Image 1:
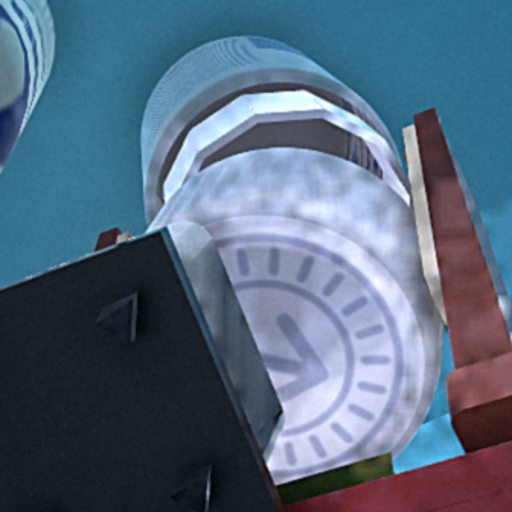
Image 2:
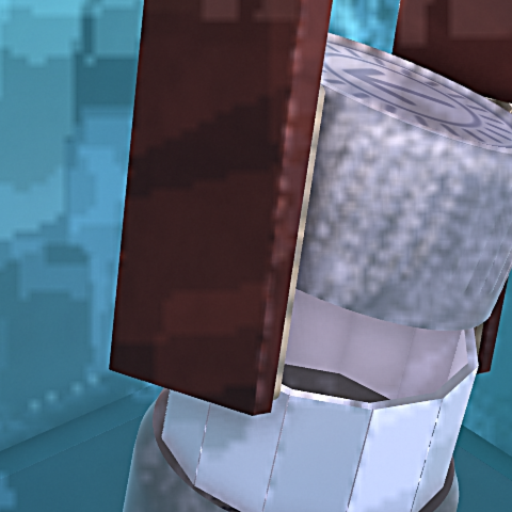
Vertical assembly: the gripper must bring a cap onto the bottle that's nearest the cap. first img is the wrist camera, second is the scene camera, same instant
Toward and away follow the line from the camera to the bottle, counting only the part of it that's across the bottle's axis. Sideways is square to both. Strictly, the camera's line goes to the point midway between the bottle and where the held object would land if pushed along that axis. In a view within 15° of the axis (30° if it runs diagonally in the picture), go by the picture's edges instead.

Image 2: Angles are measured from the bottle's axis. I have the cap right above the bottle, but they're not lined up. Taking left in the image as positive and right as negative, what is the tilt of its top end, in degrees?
-9.4°
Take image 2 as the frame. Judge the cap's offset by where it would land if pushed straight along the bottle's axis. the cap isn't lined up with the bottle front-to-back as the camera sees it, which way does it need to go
forward, toward the camera
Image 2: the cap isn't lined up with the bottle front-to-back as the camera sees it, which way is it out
back, away from the camera
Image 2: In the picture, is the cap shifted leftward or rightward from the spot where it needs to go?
It's shifted leftward.
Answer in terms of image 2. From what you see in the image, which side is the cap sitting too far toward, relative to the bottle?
The left
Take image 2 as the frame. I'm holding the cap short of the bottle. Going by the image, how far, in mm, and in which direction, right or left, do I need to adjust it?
2.3 mm, right
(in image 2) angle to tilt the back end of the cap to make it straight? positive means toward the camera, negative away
+11.8°
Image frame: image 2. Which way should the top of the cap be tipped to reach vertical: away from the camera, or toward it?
toward
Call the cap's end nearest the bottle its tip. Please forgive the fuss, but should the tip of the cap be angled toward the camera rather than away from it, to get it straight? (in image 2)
No
